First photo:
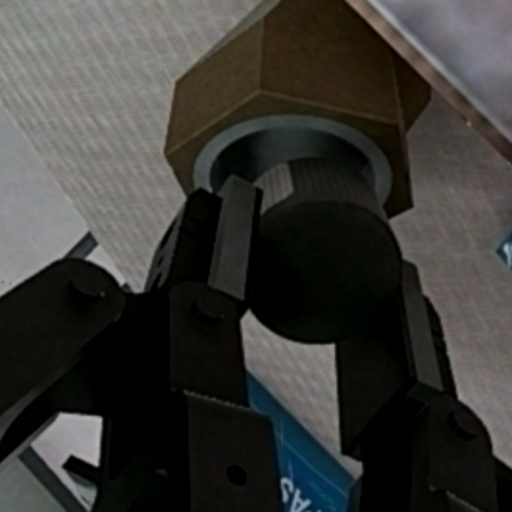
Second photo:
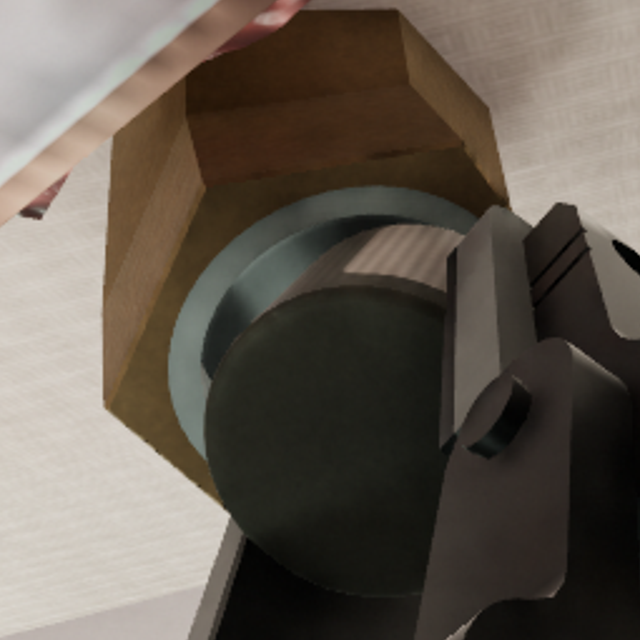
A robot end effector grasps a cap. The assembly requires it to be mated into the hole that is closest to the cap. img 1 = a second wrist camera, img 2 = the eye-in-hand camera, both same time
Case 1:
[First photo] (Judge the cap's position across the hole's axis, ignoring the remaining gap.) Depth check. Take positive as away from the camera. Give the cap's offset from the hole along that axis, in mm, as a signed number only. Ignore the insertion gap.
+4.4
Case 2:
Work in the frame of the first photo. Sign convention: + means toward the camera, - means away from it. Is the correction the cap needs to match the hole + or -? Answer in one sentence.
The correction is +.
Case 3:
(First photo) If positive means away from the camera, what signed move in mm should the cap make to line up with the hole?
-4.4 mm
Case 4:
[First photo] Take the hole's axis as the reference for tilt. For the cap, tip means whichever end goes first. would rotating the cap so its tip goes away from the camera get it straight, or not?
no
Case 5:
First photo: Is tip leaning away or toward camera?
away
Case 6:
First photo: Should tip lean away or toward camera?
toward
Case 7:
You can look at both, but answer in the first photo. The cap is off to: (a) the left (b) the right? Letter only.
b
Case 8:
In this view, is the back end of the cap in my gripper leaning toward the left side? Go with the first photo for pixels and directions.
No
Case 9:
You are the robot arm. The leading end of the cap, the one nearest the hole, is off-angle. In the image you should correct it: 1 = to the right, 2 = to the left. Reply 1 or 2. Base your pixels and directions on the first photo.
1
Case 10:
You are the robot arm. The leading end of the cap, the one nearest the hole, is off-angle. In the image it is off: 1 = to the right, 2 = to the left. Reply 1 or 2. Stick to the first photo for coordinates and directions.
2
